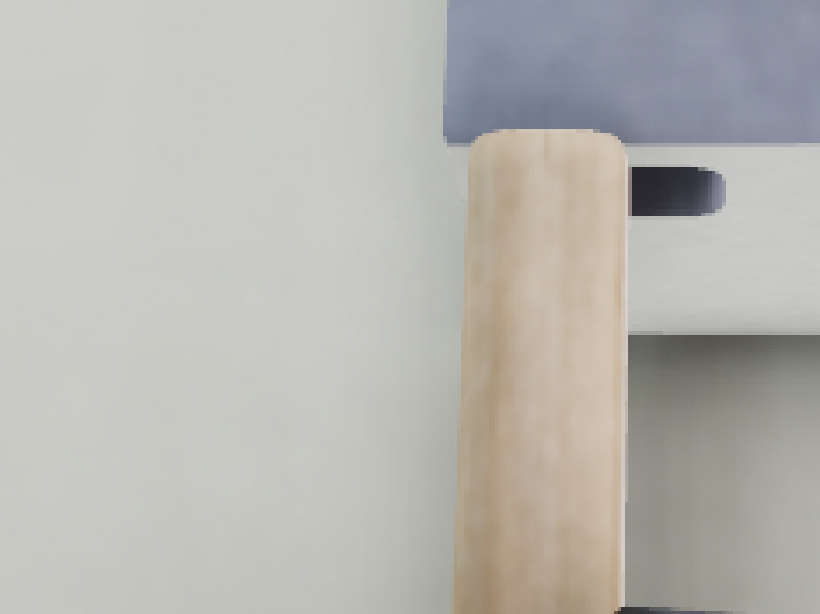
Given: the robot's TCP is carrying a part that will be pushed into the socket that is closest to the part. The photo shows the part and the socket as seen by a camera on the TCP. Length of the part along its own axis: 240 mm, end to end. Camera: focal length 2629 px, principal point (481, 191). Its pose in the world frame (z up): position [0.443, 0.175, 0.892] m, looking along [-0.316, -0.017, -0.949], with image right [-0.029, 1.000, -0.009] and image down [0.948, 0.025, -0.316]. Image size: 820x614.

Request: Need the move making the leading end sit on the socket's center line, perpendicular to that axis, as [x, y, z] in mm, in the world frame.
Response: [0.0, 4.9, -7.3]
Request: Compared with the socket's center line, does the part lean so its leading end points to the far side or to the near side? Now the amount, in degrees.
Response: 3° to the far side
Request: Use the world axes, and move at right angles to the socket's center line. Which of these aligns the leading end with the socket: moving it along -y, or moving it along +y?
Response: +y
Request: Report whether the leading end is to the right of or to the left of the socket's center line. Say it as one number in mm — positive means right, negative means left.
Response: -4.7
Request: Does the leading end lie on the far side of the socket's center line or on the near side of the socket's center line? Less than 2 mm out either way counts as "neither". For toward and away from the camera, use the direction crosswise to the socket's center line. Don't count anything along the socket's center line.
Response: Near side
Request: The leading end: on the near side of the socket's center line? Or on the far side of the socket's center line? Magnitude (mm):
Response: 7.4 mm to the near side
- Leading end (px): (549, 155)
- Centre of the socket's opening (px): (644, 192)
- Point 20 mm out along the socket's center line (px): (640, 584)
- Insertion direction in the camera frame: [0.03, -0.95, 0.32]
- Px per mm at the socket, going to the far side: 6.2
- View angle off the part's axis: 67°
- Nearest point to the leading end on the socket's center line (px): (644, 205)
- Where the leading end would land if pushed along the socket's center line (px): (550, 142)
